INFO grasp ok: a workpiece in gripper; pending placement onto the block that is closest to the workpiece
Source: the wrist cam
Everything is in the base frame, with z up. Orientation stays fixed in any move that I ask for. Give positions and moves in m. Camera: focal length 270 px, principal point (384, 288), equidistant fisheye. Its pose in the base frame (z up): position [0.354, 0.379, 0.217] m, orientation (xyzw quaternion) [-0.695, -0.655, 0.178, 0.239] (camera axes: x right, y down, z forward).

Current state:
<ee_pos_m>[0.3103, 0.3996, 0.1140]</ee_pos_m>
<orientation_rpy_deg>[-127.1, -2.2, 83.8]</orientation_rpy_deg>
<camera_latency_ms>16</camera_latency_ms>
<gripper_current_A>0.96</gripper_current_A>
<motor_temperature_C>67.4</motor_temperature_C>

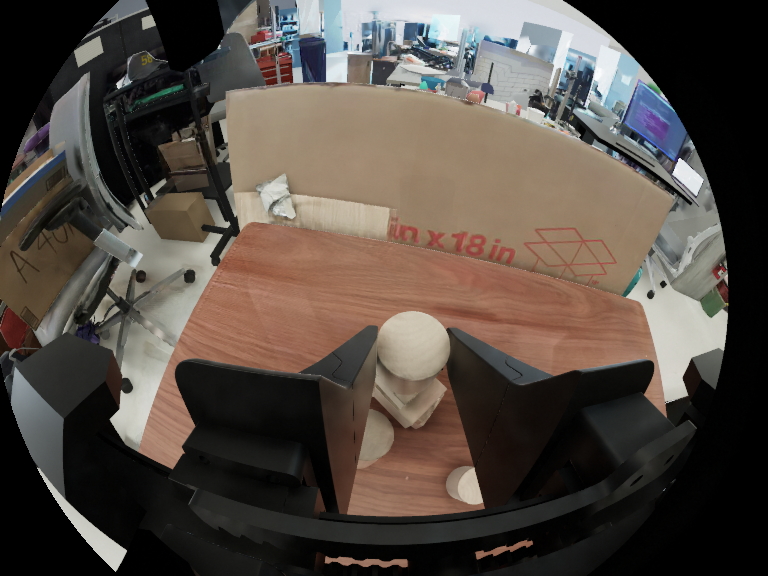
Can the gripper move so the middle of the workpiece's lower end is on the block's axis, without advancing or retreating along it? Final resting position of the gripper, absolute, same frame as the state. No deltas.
[0.3078, 0.4005, 0.1140]
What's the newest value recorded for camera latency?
16 ms
